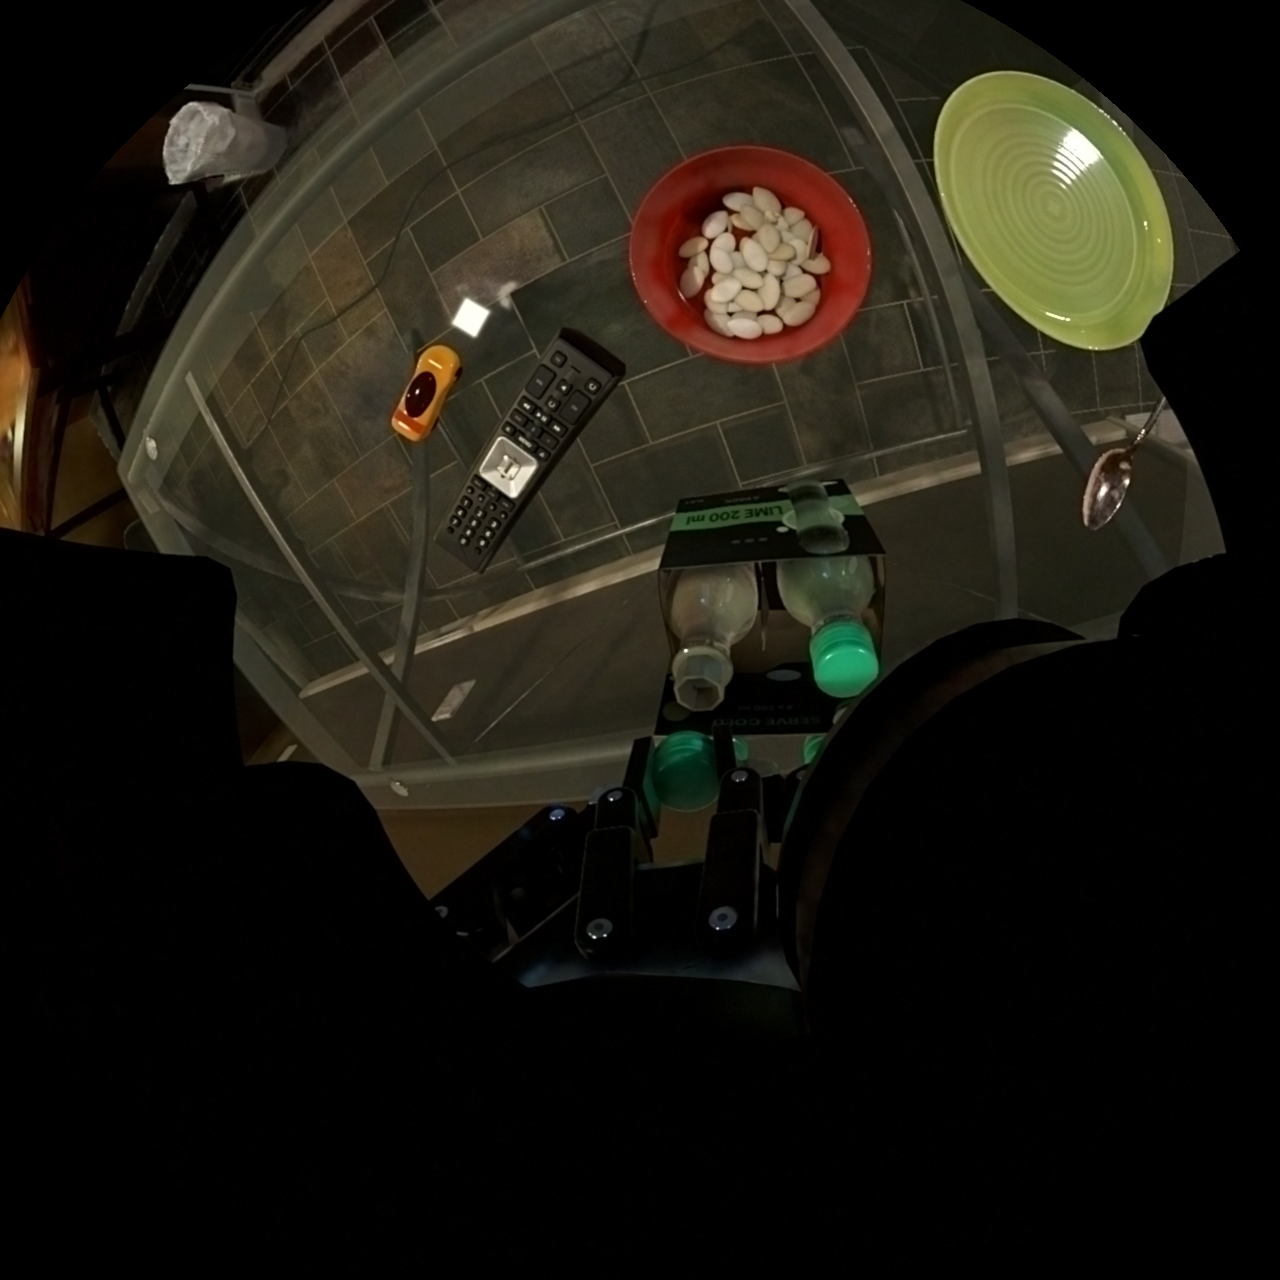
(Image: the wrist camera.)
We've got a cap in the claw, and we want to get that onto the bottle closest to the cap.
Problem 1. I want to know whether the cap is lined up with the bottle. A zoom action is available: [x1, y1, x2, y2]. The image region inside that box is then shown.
[610, 600, 840, 830]
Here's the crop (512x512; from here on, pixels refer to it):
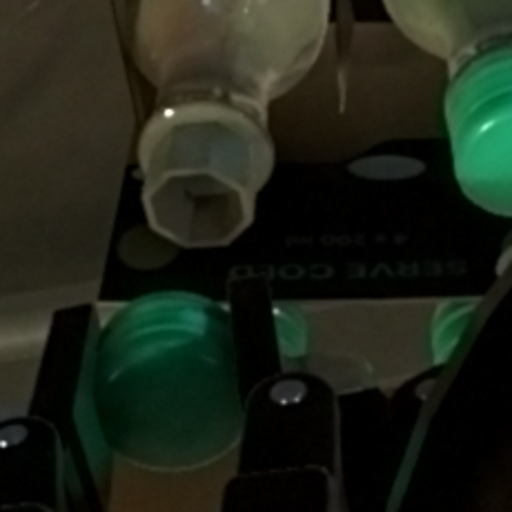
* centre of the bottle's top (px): x=197, y=208
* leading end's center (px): x=171, y=354
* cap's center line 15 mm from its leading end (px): x=170, y=406
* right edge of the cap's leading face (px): x=246, y=362
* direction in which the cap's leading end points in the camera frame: [0.09, -0.35, 0.93]
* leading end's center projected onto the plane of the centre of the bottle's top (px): x=189, y=240
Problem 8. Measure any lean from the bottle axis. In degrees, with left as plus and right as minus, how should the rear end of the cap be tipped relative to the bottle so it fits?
+5°
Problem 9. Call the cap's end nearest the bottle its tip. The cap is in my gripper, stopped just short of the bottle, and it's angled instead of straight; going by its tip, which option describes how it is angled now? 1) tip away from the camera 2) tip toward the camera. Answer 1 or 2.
1
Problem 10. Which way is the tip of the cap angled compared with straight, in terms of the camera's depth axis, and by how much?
Away from the camera, 17°
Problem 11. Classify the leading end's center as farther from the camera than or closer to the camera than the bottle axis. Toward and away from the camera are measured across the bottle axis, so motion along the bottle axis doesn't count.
farther
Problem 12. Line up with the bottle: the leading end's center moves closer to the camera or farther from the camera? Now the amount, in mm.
closer, 8.3 mm
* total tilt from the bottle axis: 17°
